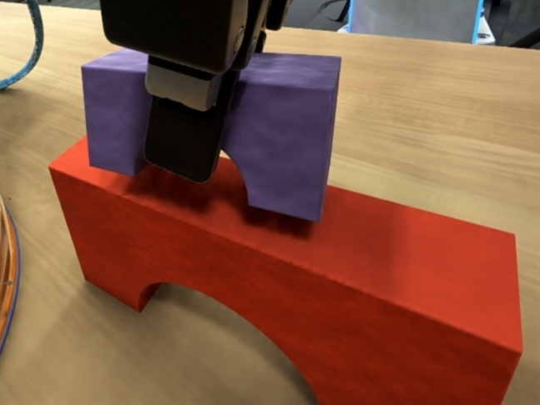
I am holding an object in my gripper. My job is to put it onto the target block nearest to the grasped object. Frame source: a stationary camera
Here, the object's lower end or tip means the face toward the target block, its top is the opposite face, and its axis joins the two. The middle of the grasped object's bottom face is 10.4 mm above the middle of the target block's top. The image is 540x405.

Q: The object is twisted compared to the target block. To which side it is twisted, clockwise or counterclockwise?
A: Counterclockwise
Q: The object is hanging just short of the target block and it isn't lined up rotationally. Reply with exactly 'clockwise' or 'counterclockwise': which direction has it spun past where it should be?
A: counterclockwise
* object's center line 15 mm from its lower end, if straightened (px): (201, 129)
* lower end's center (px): (205, 165)
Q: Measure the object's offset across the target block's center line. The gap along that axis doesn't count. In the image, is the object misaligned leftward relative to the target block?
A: Yes
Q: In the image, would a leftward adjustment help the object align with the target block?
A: No
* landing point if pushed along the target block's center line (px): (208, 188)
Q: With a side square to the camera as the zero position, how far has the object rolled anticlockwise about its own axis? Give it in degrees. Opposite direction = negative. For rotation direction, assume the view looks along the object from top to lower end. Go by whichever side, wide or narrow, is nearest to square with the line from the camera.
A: -18
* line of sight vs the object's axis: 62°
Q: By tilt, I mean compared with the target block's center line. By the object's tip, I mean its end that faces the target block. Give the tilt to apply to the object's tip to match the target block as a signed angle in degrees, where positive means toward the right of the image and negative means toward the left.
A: +6°
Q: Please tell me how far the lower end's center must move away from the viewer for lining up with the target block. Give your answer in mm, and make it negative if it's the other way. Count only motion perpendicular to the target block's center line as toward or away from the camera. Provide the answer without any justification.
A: -2
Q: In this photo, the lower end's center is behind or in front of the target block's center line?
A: behind
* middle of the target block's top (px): (223, 191)
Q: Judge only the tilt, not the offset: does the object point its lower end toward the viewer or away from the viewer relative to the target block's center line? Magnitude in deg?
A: 10° toward
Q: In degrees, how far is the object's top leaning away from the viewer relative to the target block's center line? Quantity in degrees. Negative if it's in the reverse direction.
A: +10
